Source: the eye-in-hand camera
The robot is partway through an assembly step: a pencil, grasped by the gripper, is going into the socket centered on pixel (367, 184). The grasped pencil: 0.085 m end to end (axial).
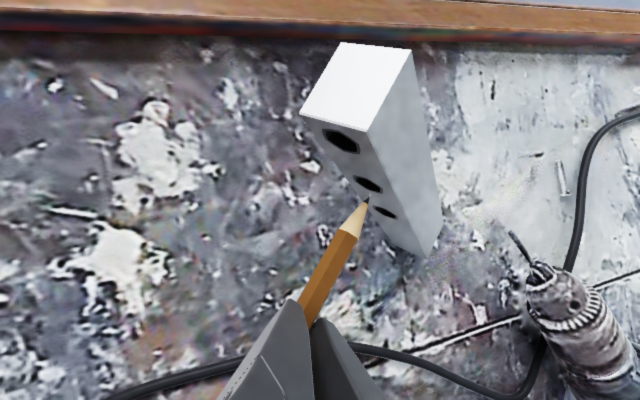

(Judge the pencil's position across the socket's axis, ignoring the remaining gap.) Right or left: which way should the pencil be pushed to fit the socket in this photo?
It should be pushed to the left.
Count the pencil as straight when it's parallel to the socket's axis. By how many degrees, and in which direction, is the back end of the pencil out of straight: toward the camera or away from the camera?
5°, toward the camera
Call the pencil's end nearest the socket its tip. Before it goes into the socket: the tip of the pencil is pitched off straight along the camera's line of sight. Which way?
Away from the lens
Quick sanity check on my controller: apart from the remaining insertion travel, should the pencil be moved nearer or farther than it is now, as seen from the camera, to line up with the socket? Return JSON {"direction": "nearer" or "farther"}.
{"direction": "farther"}
